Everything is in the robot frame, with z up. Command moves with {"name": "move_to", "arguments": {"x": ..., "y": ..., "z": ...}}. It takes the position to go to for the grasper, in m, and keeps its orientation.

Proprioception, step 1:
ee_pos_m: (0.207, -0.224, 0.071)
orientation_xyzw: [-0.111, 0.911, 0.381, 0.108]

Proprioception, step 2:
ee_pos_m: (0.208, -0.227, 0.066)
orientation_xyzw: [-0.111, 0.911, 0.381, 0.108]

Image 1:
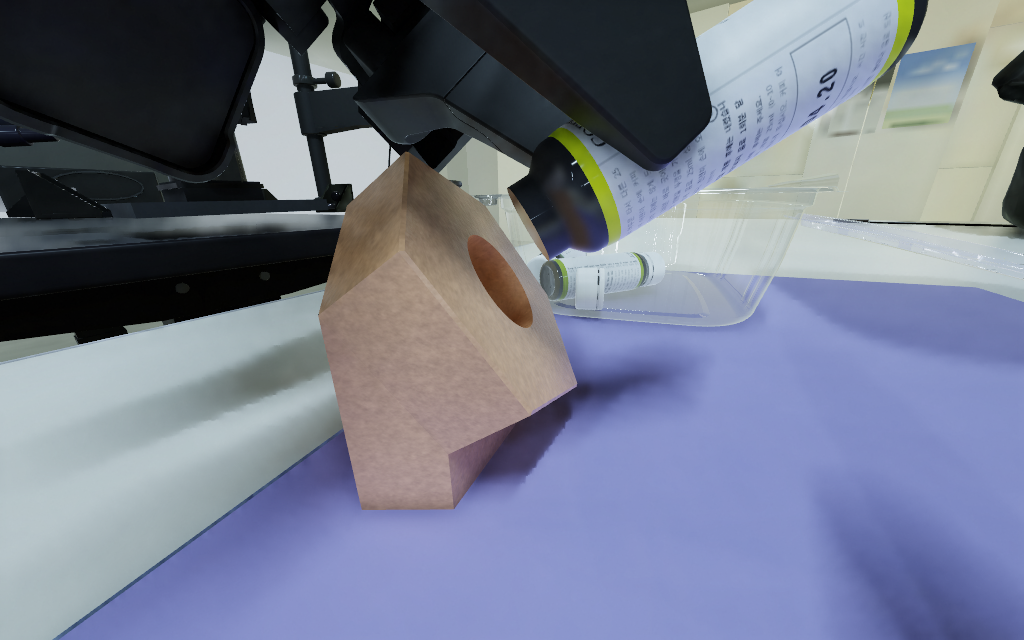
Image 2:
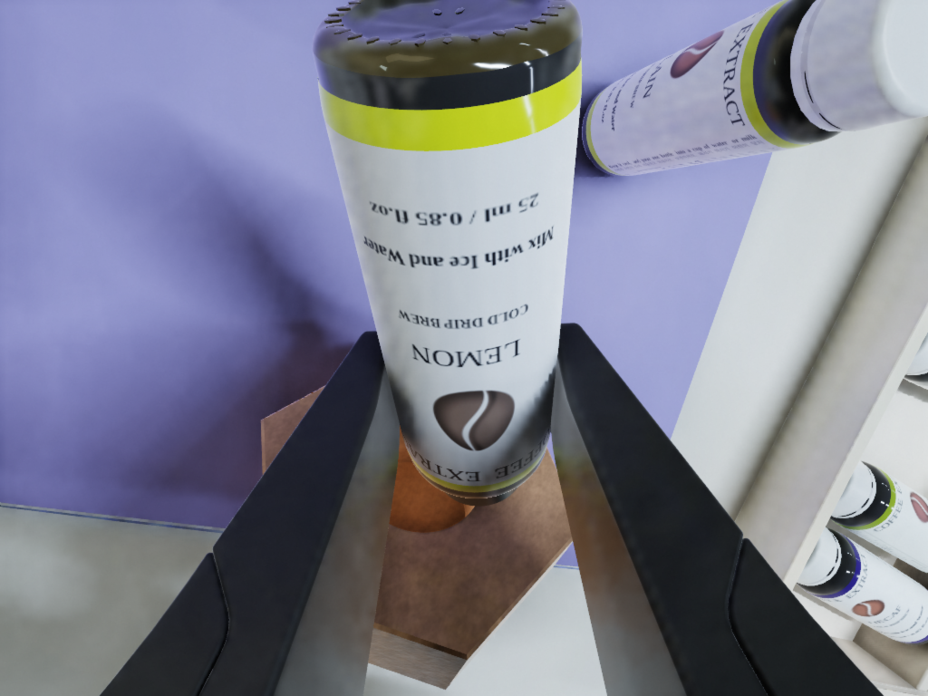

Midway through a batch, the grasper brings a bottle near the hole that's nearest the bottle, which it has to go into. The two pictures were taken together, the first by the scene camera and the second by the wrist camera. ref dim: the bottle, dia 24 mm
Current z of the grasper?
0.066 m
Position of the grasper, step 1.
(0.207, -0.224, 0.071)
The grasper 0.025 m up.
{"name": "move_to", "arguments": {"x": 0.208, "y": -0.227, "z": 0.091}}
